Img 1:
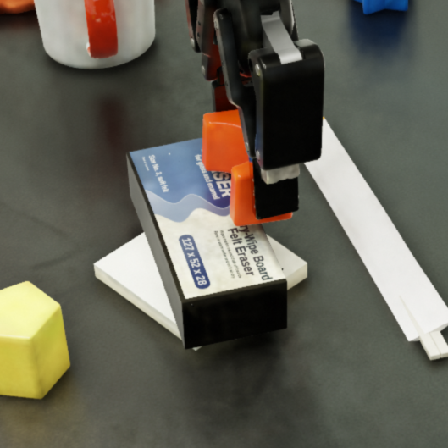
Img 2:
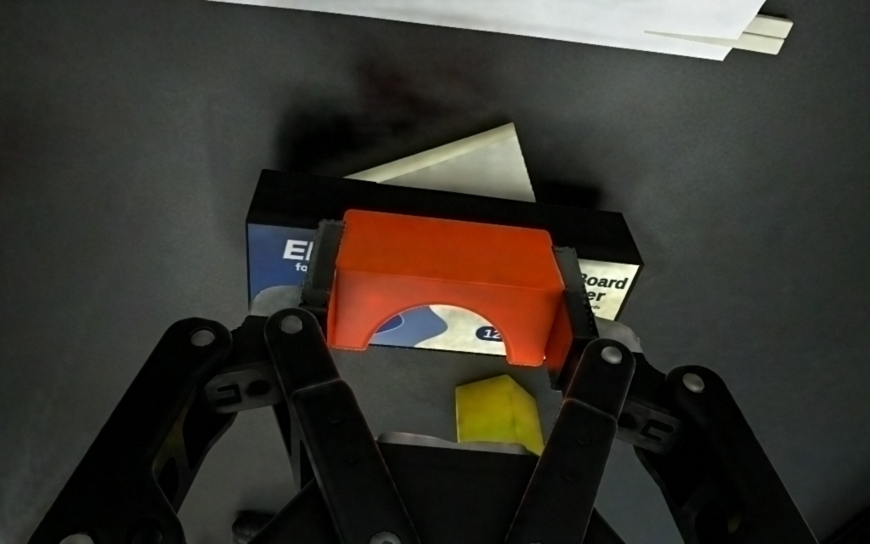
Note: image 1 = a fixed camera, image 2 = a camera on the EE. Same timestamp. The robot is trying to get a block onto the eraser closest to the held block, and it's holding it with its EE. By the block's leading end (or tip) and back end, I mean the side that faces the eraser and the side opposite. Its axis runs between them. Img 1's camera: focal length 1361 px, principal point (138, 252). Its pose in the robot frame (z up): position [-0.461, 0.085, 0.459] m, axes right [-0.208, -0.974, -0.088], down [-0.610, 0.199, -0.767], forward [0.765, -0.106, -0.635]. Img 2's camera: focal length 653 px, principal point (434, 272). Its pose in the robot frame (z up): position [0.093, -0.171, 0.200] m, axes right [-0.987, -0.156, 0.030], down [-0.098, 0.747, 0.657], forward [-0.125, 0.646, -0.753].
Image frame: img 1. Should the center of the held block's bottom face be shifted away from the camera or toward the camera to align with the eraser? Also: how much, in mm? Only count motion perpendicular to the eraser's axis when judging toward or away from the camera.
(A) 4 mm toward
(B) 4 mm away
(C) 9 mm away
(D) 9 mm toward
D

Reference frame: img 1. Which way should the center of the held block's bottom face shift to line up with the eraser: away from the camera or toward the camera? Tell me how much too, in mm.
toward, 9 mm

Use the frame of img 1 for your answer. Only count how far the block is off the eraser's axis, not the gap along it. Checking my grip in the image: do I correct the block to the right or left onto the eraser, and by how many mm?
Left, 22 mm

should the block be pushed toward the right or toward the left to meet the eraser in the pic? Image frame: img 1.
toward the left

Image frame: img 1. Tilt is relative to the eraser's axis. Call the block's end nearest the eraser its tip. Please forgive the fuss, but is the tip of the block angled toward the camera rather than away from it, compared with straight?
Yes

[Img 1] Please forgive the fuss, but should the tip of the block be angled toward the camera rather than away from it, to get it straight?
No

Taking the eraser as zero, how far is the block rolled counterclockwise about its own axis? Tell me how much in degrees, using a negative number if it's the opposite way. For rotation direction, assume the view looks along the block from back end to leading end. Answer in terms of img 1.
1

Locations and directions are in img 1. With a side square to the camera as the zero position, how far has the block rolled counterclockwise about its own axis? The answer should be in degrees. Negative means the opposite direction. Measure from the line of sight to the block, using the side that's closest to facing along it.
19

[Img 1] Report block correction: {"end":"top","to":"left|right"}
{"end":"top","to":"left"}

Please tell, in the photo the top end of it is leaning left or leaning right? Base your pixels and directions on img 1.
right
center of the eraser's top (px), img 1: (203, 212)
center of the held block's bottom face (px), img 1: (245, 190)
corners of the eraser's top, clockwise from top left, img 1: (127, 151), (220, 133), (290, 282), (182, 305)
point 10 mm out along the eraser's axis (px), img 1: (201, 196)
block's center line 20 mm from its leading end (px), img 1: (247, 156)
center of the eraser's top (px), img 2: (442, 302)
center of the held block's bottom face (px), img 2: (442, 258)
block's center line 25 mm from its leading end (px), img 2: (443, 309)
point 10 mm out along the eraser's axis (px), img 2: (443, 323)
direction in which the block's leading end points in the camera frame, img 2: [-0.01, -0.58, 0.82]
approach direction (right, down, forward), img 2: [-0.03, -0.66, 0.75]
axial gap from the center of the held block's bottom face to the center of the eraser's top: 5 mm
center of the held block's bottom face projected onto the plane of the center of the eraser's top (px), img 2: (441, 247)
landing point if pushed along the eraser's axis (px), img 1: (245, 198)
